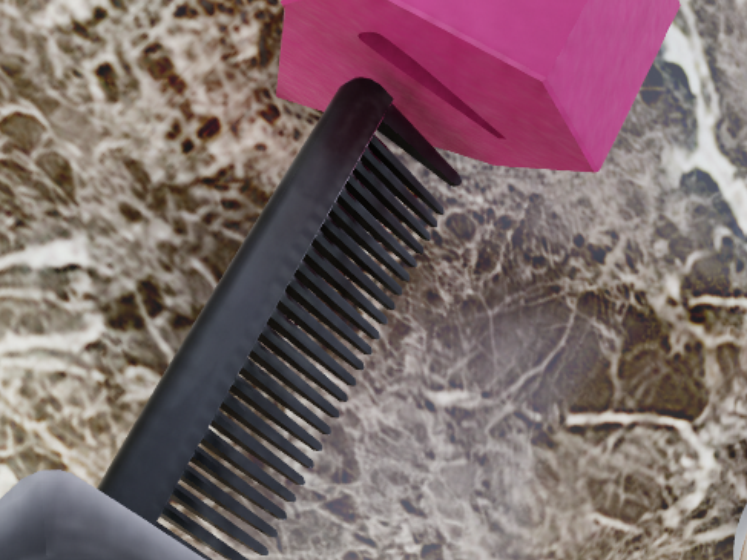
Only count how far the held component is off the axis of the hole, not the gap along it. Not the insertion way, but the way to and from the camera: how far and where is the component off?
4 mm too far from the camera

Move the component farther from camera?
No

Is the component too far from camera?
Yes

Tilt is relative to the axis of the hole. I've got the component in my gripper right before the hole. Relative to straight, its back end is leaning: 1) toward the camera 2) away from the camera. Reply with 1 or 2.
1

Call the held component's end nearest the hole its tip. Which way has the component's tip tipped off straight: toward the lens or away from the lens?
Away from the lens, by 23.1°.
